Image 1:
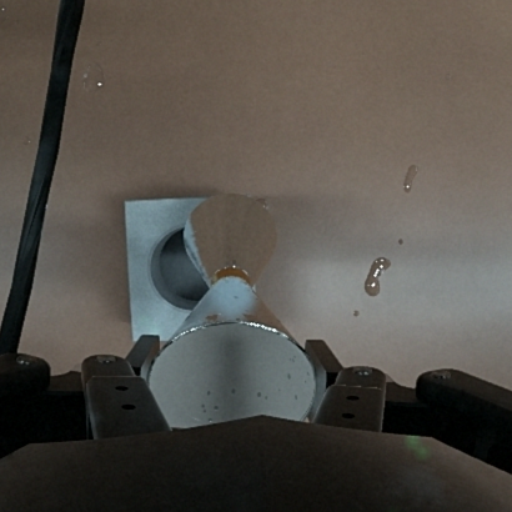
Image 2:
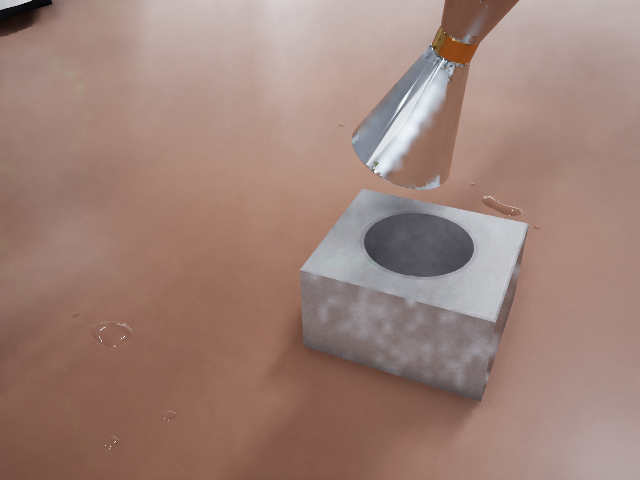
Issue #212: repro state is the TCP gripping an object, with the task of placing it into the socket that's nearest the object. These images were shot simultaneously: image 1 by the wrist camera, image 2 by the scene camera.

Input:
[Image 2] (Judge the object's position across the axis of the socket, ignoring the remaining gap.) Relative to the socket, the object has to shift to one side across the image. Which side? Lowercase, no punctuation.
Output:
right
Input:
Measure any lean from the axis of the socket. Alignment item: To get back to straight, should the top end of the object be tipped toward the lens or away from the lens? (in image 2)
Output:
The top end should be tipped 7° away from the lens.
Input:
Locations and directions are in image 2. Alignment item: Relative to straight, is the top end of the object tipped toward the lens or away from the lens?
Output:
The top end is tipped 7° toward the lens.
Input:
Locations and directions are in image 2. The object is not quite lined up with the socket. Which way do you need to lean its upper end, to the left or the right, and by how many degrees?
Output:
To the left, 19°
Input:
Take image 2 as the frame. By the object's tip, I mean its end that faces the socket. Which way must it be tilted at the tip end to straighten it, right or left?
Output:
right
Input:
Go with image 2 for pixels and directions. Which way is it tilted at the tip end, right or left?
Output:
left
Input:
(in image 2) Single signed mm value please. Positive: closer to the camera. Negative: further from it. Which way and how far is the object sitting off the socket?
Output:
-24
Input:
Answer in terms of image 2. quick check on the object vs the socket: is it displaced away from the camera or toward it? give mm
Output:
away from the camera, 24 mm
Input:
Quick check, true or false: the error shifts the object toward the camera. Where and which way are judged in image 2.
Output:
False
